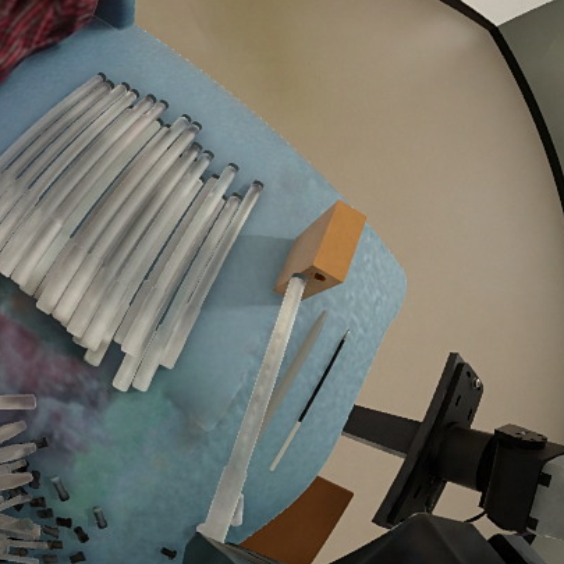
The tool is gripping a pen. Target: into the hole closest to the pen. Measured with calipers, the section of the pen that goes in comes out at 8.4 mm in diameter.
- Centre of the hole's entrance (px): (318, 276)
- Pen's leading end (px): (299, 276)
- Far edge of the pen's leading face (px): (298, 280)
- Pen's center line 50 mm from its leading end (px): (272, 359)
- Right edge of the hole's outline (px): (325, 279)
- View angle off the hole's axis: 67°
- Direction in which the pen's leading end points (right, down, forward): [0.30, -0.85, 0.42]
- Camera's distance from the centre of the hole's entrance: 19.5 cm
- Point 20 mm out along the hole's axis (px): (305, 308)
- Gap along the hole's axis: 6.8 mm
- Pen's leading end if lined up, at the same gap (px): (314, 287)
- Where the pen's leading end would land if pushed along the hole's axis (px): (303, 265)
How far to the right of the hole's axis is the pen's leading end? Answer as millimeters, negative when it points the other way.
-9.7
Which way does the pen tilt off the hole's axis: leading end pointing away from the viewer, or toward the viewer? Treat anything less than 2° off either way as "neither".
Away
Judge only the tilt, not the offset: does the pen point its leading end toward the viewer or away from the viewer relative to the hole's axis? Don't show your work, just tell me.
Away
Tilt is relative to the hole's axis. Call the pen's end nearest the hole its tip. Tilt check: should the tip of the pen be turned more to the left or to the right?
right
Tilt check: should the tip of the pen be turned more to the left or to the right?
right
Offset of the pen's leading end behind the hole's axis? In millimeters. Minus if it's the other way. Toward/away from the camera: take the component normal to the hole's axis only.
-6.2
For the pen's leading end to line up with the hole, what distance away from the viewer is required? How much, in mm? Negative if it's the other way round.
6.2
